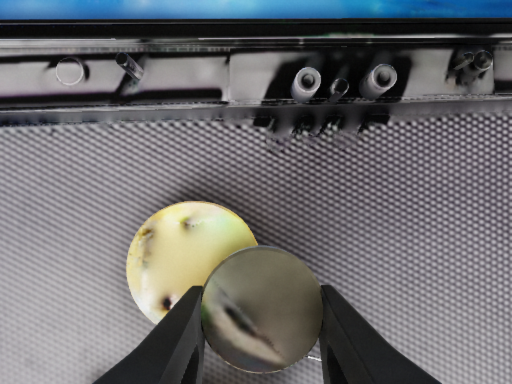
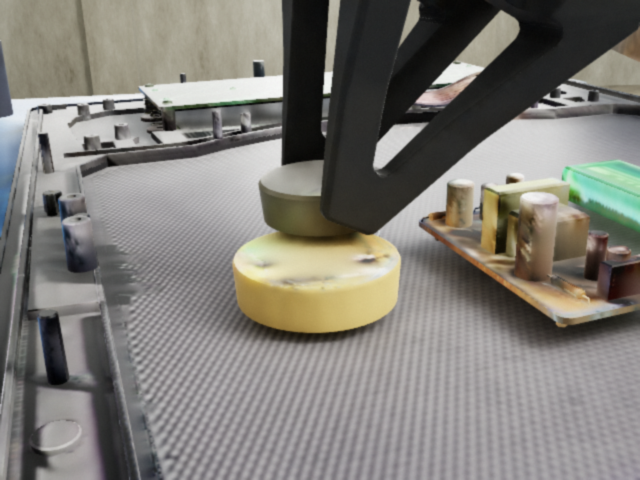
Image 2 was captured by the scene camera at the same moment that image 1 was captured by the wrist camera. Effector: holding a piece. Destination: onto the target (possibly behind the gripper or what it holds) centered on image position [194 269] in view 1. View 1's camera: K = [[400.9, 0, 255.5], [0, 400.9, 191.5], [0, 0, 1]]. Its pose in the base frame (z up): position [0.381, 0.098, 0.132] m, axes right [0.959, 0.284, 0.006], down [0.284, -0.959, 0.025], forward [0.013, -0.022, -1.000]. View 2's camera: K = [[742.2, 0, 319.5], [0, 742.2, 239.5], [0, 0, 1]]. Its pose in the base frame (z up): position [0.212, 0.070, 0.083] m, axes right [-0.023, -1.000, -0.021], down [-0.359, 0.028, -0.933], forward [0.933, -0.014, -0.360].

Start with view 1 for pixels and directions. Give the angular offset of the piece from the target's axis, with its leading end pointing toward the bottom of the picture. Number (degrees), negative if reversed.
1.3
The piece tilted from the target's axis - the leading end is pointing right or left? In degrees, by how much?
0.2 degrees right
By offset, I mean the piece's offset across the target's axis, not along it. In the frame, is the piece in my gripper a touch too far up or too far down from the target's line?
down
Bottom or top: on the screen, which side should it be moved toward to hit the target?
top
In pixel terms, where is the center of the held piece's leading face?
[261, 300]
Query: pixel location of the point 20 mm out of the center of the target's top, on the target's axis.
[181, 288]
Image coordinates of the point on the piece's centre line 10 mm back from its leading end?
[261, 311]
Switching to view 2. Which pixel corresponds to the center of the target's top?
[316, 254]
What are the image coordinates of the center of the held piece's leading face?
[323, 214]
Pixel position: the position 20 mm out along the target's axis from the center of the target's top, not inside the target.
[314, 171]
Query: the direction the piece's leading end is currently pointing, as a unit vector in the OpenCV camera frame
[0.04, 0.93, 0.37]
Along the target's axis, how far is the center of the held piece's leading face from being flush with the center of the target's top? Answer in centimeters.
0.26 cm
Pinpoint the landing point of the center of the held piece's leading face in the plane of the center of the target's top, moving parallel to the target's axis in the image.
[324, 223]
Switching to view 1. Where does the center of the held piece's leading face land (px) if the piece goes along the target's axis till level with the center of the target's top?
[261, 297]
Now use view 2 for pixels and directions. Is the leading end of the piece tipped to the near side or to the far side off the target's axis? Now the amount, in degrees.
0.6 degrees to the far side
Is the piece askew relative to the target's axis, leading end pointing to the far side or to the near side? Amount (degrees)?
0.6 degrees to the far side
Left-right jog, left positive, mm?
2.1 mm
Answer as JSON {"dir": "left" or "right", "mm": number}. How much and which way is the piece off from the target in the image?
{"dir": "right", "mm": 2.1}
